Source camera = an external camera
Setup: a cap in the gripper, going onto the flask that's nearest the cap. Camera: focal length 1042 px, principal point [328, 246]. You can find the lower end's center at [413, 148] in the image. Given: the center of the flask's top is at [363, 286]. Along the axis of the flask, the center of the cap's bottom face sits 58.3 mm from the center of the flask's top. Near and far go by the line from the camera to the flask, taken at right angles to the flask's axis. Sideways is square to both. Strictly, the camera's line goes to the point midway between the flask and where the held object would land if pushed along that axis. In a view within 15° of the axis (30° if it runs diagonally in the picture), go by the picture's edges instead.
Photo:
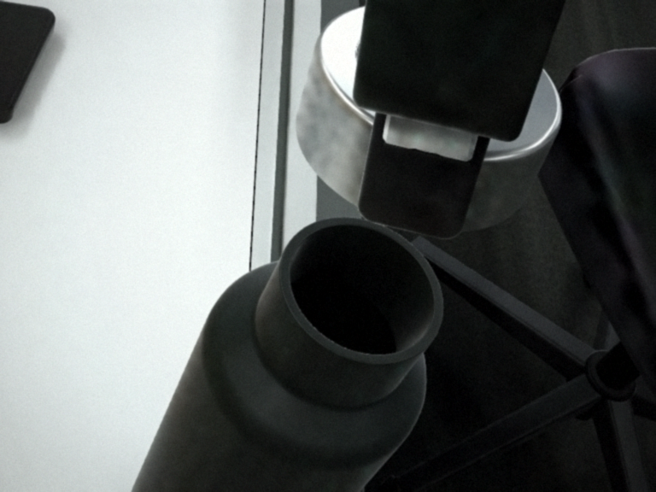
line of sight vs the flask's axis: 39 degrees
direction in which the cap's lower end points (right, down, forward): [-0.23, 0.70, 0.68]
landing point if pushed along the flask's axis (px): [333, 283]
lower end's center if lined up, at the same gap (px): [447, 153]

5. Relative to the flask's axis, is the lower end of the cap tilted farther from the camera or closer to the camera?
closer

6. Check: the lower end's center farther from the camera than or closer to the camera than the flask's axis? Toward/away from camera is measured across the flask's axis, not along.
closer

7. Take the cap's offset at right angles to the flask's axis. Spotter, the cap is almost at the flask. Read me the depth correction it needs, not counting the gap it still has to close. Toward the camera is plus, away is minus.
-4.6 mm
